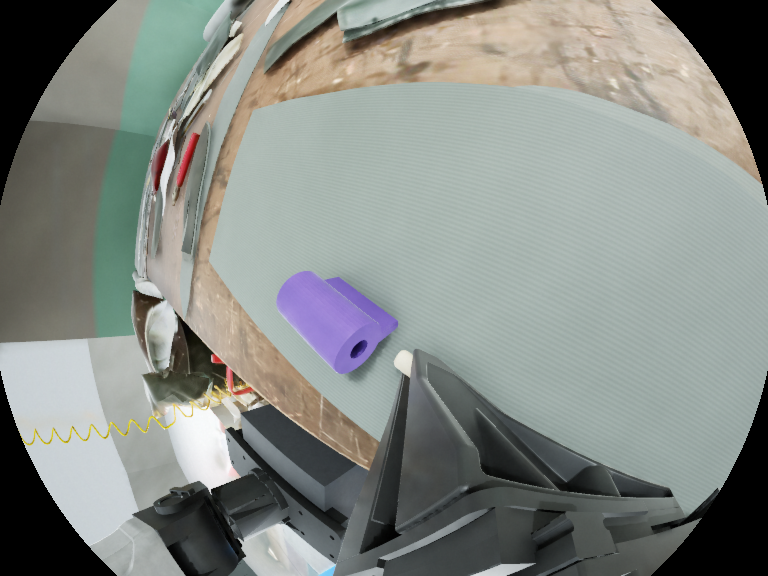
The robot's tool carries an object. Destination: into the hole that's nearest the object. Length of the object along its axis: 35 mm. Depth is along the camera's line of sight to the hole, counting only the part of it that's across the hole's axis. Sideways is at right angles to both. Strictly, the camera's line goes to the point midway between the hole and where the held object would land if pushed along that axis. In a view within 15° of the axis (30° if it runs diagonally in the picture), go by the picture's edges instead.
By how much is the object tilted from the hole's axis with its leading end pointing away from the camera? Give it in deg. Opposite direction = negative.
-1
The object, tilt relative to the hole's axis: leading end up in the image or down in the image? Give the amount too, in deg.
1° down
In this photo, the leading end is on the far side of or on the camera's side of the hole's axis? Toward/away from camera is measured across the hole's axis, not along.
far side
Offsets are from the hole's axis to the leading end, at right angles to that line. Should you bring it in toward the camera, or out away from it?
In toward the camera
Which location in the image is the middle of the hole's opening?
[359, 349]
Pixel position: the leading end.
[398, 356]
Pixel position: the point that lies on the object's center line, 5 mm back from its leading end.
[407, 363]
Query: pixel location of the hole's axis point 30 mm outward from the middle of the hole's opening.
[414, 396]
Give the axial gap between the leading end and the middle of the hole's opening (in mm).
13
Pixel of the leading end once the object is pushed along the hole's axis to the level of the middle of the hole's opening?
[375, 337]
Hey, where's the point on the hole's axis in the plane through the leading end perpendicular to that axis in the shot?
[381, 369]
